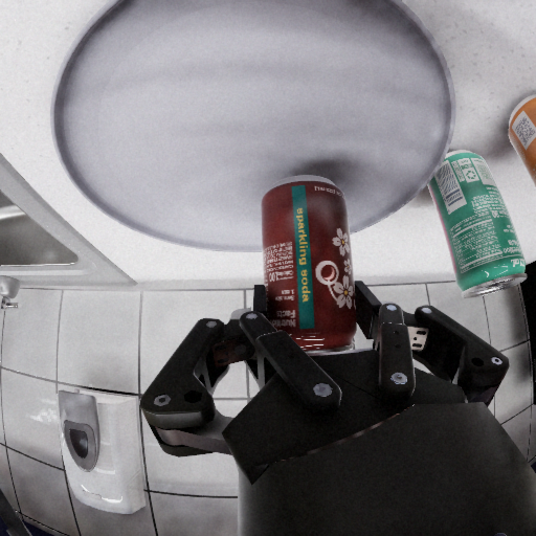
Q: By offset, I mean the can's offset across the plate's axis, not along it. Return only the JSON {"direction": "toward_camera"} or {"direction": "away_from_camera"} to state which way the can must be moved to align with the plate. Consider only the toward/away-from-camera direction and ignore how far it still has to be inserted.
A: {"direction": "toward_camera"}
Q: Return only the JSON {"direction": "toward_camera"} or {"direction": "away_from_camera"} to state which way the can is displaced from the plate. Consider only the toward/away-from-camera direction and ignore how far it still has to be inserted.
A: {"direction": "away_from_camera"}
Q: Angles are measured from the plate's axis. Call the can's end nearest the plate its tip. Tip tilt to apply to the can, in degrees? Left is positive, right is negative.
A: +2°
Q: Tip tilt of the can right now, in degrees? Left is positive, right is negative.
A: -2°
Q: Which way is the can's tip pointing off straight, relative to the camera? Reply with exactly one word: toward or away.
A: toward
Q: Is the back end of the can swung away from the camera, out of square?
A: Yes
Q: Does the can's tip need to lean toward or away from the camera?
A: It needs to lean away from the camera.
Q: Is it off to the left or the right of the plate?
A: right
